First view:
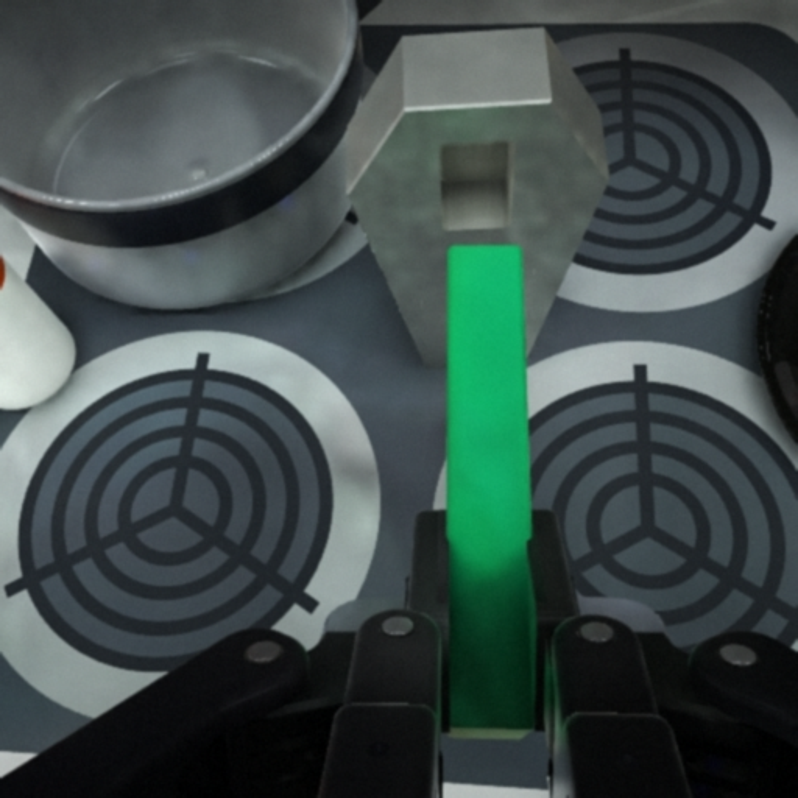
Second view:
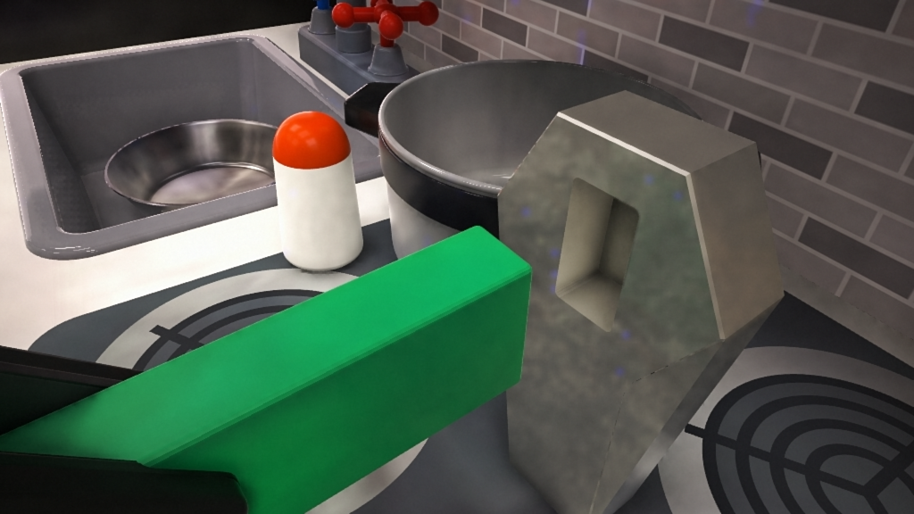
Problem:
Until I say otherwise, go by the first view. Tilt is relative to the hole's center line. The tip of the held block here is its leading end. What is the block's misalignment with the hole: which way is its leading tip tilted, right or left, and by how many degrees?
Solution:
Right, 2.3 degrees
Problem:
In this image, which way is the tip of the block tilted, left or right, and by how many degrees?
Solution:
Right, 2.3 degrees
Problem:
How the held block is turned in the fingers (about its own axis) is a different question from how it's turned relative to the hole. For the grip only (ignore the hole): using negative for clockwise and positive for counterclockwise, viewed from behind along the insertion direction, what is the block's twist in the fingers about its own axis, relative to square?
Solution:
-1.6°
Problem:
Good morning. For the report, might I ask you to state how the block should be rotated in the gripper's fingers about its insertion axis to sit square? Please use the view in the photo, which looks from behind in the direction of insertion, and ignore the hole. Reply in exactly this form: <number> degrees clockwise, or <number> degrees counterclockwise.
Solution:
1.6 degrees counterclockwise
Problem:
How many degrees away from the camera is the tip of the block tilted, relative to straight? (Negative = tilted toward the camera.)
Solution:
-3.1°
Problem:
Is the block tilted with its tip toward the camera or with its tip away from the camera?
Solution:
It's tilted 3.1° with its tip toward the camera.
